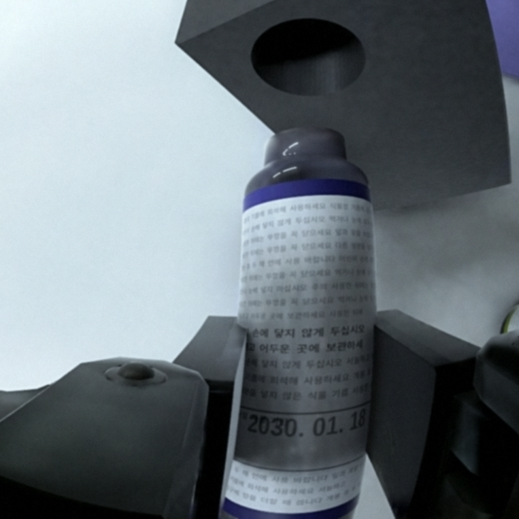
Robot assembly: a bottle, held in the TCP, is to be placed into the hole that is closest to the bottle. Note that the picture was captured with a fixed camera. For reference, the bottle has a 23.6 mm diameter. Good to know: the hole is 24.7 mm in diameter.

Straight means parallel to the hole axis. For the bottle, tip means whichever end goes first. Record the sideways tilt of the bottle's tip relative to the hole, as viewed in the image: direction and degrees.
Left, 7°

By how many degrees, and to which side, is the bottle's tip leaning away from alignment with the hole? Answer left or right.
7 degrees, left

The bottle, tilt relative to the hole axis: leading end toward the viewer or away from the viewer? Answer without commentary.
Toward

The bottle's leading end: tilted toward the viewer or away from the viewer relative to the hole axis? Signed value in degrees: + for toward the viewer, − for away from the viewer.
5

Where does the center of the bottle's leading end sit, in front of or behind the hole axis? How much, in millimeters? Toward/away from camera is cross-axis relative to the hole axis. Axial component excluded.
Behind, 3.9 mm

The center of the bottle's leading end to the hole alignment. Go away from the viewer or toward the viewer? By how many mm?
Toward, 3.9 mm

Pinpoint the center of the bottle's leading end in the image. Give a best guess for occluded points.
(304, 145)

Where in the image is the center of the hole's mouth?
(308, 61)

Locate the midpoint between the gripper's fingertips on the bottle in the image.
(299, 367)

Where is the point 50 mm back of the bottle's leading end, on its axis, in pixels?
(299, 417)

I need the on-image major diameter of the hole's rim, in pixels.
115 px

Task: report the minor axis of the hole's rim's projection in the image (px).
77 px

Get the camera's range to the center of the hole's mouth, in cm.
8.6 cm

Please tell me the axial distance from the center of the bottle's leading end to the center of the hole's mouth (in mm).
17.9 mm

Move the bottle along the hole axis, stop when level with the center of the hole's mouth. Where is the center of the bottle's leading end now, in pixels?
(307, 72)
